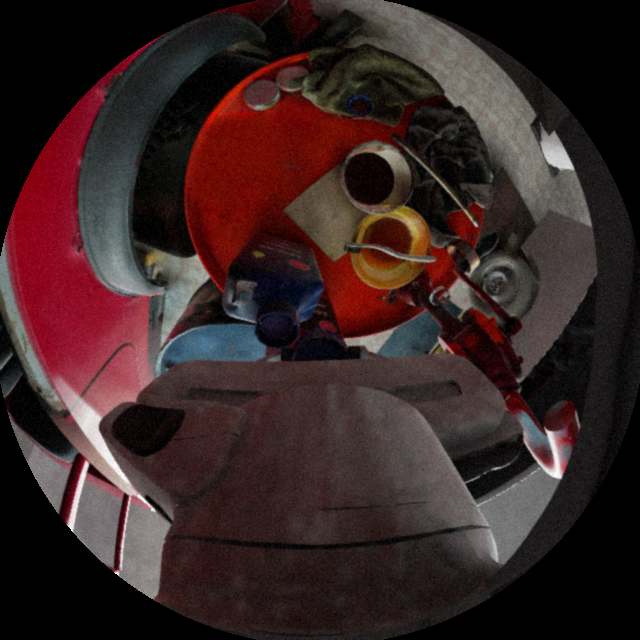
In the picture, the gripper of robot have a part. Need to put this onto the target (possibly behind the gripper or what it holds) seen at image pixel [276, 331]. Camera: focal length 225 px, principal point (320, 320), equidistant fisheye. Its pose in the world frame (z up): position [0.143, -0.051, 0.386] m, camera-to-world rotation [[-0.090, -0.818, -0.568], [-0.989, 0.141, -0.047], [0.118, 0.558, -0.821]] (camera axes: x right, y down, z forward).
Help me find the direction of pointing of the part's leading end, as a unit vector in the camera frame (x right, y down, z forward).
[-0.01, -0.16, 0.99]

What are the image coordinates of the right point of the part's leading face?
(348, 354)

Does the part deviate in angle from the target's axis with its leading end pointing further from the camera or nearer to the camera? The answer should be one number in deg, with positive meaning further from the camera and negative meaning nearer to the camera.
25

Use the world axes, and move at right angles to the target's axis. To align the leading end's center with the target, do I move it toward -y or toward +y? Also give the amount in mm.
36.2 mm +y

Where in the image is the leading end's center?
(320, 355)

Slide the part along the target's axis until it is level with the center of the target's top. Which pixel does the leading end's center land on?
(318, 339)

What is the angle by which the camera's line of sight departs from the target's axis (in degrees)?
37

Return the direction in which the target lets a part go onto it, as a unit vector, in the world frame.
[0.00, 0.00, -1.00]

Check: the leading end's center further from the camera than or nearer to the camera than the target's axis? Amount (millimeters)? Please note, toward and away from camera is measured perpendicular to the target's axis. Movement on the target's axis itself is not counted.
13.0 mm further

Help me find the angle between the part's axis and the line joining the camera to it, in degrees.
18

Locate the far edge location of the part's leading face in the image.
(320, 380)

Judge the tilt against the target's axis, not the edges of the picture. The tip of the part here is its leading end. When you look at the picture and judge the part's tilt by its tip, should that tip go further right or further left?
The tip should go further left.

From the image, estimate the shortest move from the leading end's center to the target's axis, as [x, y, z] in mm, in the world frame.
[16.6, 36.2, 0.0]

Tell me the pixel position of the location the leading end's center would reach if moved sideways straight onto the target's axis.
(276, 347)

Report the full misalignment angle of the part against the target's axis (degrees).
26
